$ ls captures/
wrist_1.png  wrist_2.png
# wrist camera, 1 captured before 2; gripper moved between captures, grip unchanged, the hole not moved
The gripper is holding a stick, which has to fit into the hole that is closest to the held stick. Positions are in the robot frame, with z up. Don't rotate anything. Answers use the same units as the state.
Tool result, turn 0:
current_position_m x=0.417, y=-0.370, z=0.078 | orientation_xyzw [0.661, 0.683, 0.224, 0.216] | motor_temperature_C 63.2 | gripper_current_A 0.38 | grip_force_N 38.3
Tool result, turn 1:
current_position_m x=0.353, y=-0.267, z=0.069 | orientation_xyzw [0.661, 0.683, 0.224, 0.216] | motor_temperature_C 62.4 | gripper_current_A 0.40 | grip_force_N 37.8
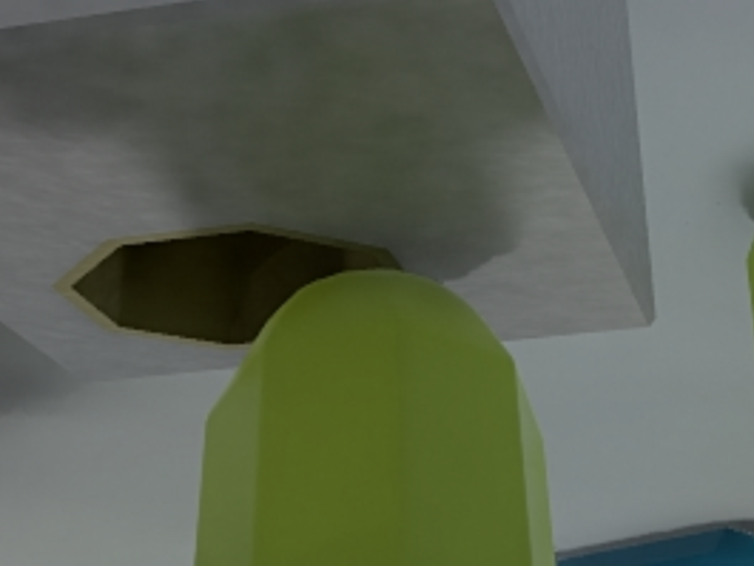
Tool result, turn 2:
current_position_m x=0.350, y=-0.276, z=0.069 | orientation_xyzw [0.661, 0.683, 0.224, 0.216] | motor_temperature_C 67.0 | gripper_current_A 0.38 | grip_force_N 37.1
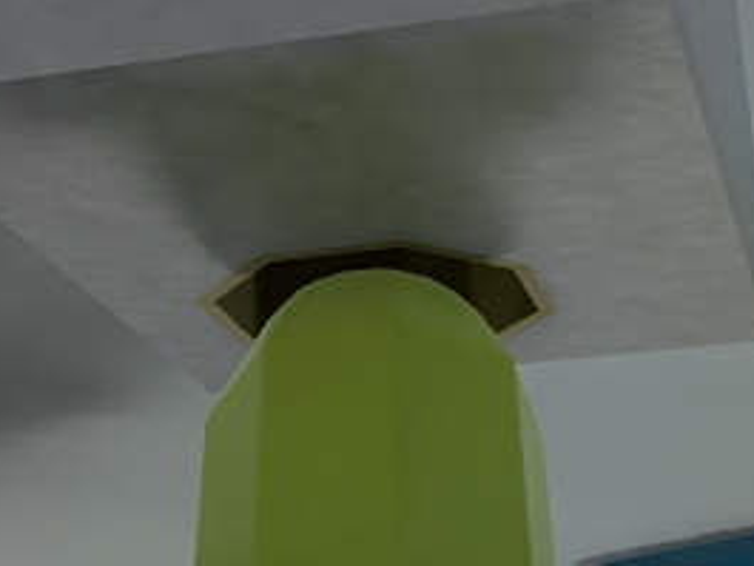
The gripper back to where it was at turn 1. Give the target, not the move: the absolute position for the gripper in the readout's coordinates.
x=0.353, y=-0.267, z=0.069
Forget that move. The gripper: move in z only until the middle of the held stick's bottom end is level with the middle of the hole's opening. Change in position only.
x=0.000, y=0.000, z=-0.004
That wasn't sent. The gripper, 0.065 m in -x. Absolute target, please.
x=0.285, y=-0.276, z=0.069
